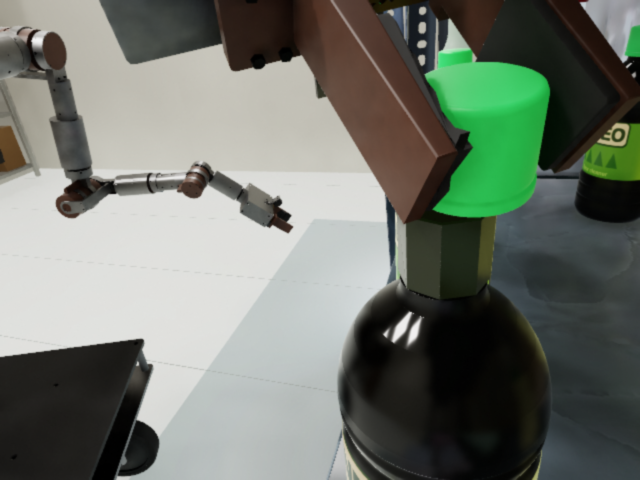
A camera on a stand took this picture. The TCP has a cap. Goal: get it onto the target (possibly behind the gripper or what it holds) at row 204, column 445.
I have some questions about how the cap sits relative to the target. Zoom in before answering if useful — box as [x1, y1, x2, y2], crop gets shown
[360, 40, 630, 310]
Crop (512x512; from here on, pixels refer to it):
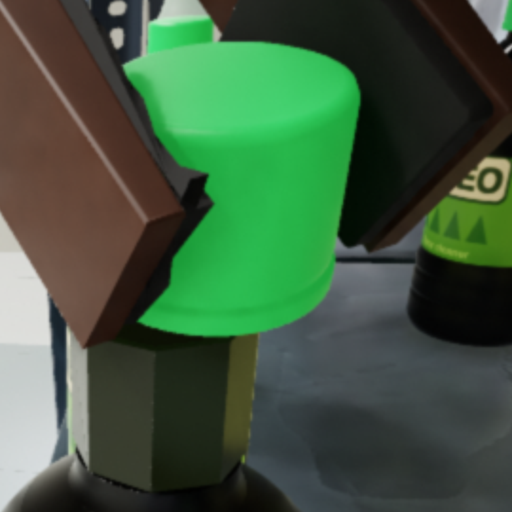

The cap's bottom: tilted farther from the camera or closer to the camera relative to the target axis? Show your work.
If it were straight, the cap would be seen about 69° from end-on
It's seen about 58° from end-on
Its upper end leans 69 - 58 = 11° closer to the camera, so its bottom points farther from the camera
Answer: Farther

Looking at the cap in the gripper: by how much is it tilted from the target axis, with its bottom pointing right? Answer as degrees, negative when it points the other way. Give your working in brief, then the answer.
Bottom at (205, 268)
20 mm back along its center line: (220, 123)
If it were straight, that would be at (215, 113)
The difference has a component of 3.8 px right
At about 8.87 px/mm, that's 3.8 / 8.87 = 0.4 mm
Its upper end leans asin(0.4 / 20) = 1° that way, so its bottom points left
Answer: -1

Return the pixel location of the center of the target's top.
(162, 311)

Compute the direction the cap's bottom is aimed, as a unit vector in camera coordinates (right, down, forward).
[0.13, 0.77, 0.63]

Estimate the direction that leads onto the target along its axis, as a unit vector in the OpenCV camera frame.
[0.09, 0.88, 0.46]

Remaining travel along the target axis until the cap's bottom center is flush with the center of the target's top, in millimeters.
5.9 mm

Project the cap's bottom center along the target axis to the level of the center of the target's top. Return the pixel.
(203, 309)
